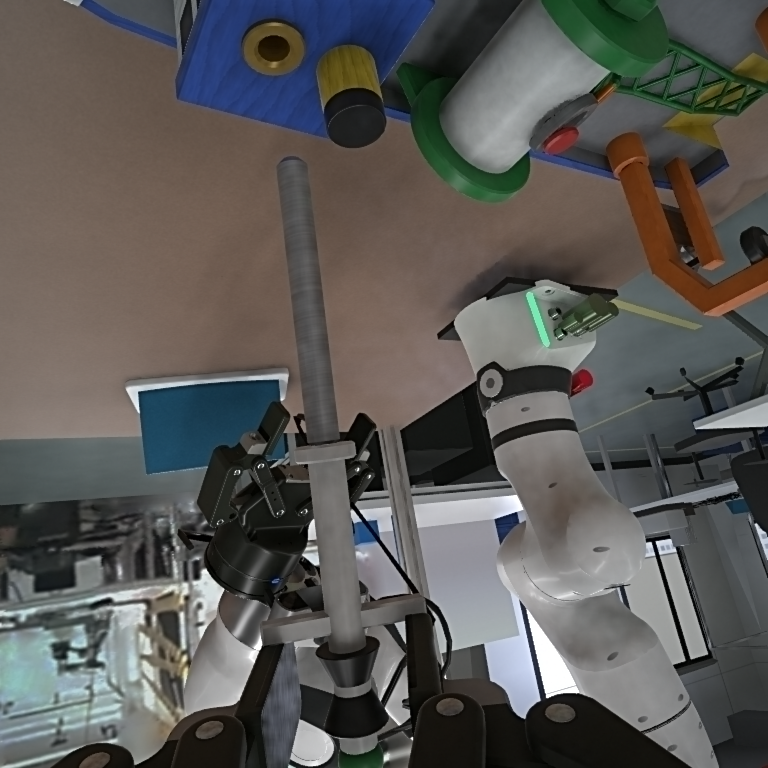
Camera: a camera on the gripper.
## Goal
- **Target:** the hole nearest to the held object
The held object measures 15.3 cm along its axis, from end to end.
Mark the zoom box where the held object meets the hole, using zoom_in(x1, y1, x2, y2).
zoom_in(150, 0, 420, 270)
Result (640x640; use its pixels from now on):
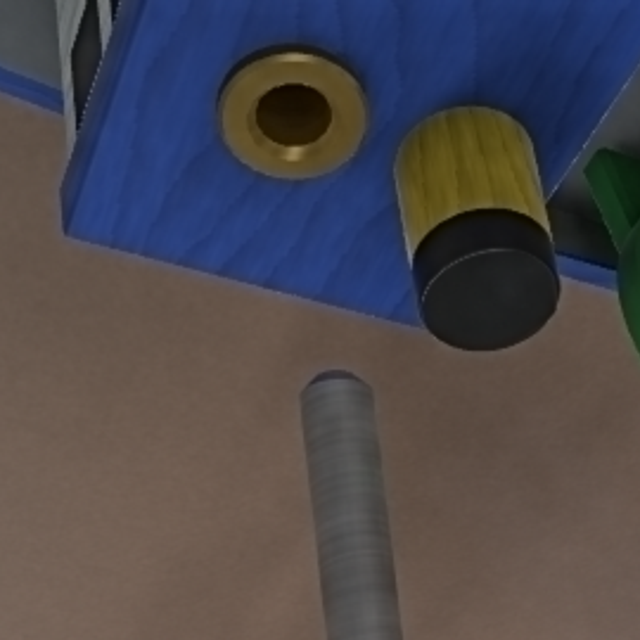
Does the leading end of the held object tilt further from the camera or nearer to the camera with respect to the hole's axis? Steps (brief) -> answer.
If it were straight, the held object would be seen about 51° from end-on
It's seen about 67° from end-on
Its tail end leans 67 - 51 = 16° further from the camera, so its leading end points nearer to the camera
Answer: Nearer
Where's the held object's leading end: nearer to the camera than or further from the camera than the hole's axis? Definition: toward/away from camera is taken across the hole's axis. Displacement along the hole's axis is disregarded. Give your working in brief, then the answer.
Leading end at [334, 378], hole at [294, 122]
Gap along the axis ≈ 34.1 mm
Pushed straight in, it lands at [299, 133]
Its miss has a component of 11.3 px further from the camera
Scale that way ≈ 7.33 px/mm
Offset = 11.3 / 7.33 = 1.5 mm
Answer: Further
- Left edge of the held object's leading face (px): [299, 381]
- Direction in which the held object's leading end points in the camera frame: [-0.12, -0.99, 0.06]
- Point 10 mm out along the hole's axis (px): [304, 191]
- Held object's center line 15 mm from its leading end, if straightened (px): [351, 497]
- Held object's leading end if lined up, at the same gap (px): [330, 369]
